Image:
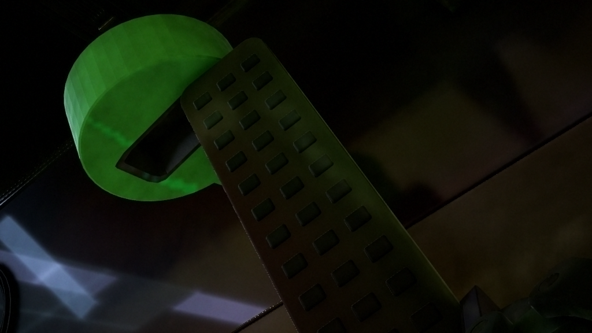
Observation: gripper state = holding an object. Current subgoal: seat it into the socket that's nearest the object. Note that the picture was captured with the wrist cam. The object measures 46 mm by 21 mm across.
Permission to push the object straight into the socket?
Not yet. Roll the object 8 deg anticlockwise, as seen from its back end. Shift the object 33.2 mm to the left and 22.4 mm further from the camera. Then push it straight in.
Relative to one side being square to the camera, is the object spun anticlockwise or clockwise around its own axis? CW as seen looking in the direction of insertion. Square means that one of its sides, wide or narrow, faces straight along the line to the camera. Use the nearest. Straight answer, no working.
anticlockwise
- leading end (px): (225,74)
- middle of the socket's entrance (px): (177,135)
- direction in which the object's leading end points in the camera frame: [-0.43, -0.67, 0.61]
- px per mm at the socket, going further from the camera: 1.5
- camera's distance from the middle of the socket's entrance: 28.2 cm
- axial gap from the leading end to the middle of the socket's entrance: 2.3 mm
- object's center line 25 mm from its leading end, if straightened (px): (246,108)
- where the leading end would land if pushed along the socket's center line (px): (223,71)
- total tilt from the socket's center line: 1 deg
